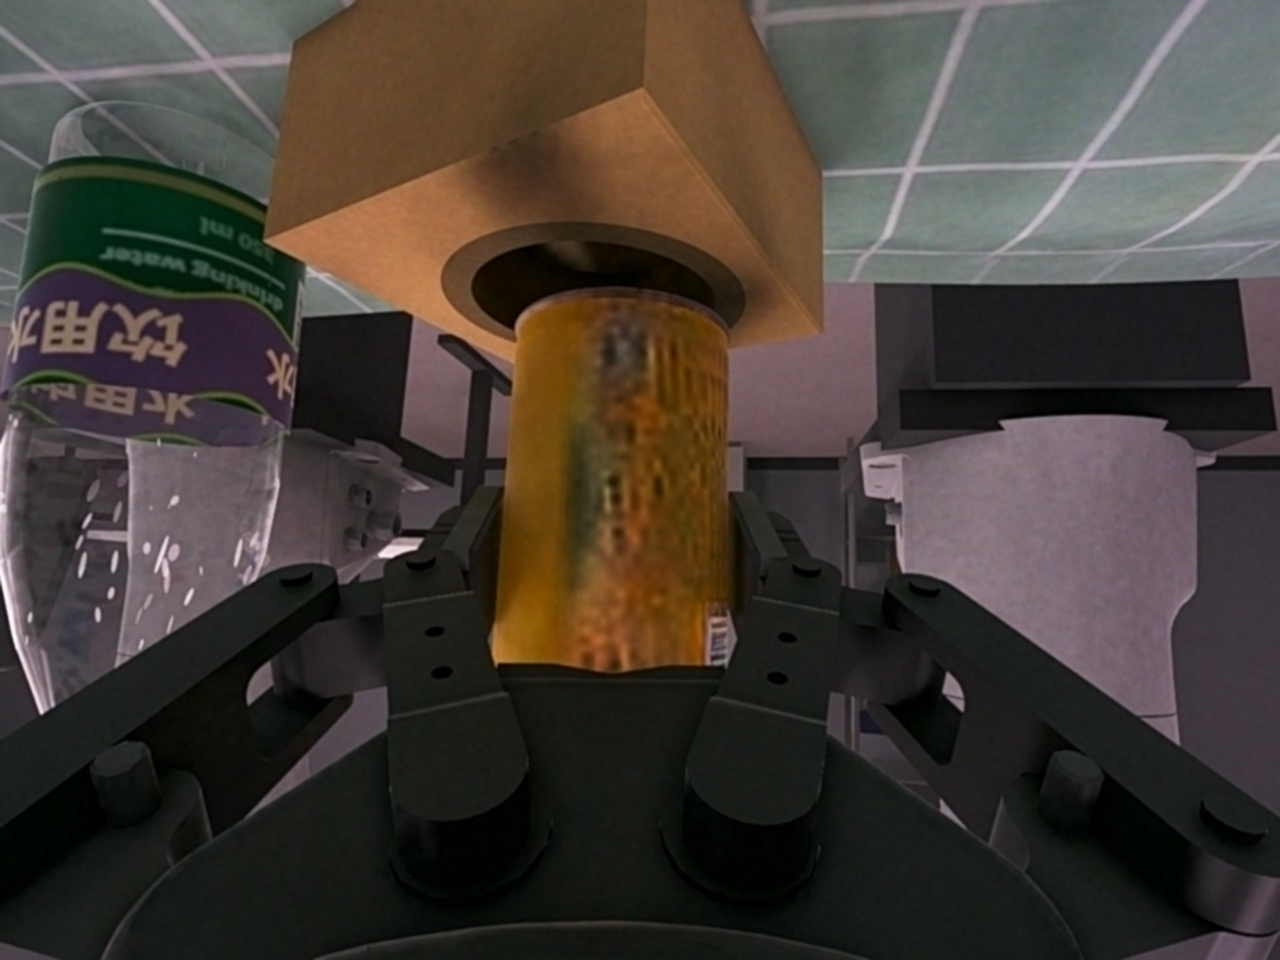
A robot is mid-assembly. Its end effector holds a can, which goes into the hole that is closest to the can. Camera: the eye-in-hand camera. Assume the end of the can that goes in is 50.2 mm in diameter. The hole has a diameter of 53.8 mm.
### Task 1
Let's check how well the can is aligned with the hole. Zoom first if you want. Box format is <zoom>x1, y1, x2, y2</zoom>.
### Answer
<zoom>370, 140, 980, 750</zoom>
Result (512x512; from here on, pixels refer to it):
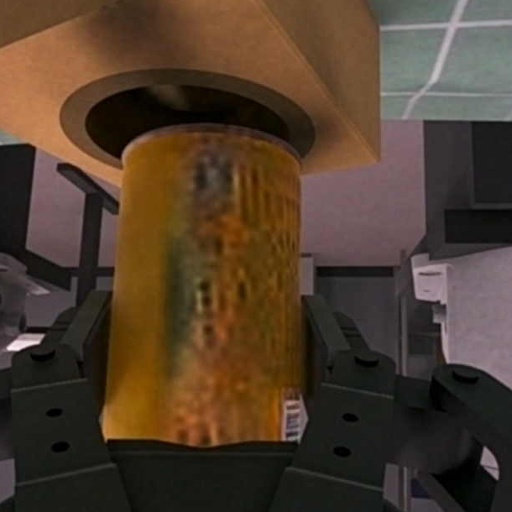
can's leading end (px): [212, 163]
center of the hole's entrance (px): [188, 138]
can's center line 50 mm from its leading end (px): [205, 341]
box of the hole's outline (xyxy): [84, 84, 290, 176]
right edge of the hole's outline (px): [289, 145]
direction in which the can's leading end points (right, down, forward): [0.03, -0.98, 0.18]
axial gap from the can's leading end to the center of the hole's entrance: 3 mm
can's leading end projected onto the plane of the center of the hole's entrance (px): [213, 153]
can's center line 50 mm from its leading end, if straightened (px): [204, 341]
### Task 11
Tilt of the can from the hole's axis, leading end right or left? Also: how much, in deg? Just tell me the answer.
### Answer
0°
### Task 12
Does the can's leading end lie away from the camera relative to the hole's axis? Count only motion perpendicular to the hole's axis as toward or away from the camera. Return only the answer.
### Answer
yes
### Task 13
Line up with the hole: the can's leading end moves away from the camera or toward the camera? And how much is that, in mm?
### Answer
toward, 9 mm
